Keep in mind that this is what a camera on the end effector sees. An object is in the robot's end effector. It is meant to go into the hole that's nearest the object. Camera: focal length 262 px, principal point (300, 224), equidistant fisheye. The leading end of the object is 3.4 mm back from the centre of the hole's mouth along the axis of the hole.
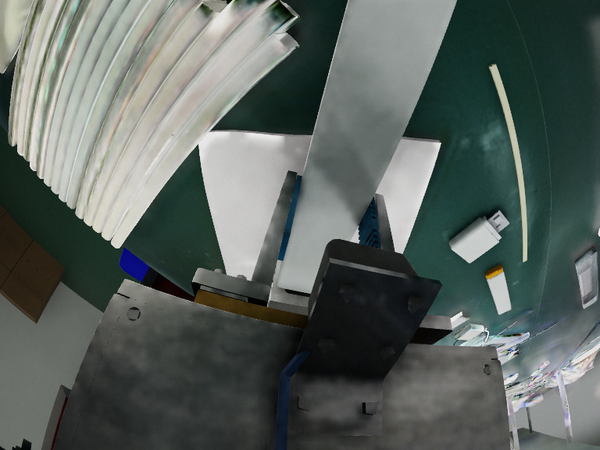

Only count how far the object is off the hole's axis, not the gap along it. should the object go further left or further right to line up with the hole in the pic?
further right

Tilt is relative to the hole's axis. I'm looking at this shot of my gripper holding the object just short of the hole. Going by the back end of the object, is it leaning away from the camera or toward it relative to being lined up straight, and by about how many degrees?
Toward the camera, 4°

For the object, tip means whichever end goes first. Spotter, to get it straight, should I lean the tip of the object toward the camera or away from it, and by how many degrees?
Toward the camera, 4°

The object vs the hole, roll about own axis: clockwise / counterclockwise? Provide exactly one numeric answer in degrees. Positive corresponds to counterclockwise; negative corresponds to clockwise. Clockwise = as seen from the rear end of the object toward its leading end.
-1
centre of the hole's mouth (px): (308, 290)
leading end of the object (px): (299, 285)
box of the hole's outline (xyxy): [284, 280, 331, 300]
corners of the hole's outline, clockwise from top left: (285, 280), (331, 288), (331, 300), (284, 292)
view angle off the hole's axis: 34°
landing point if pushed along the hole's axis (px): (298, 287)
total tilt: 4°
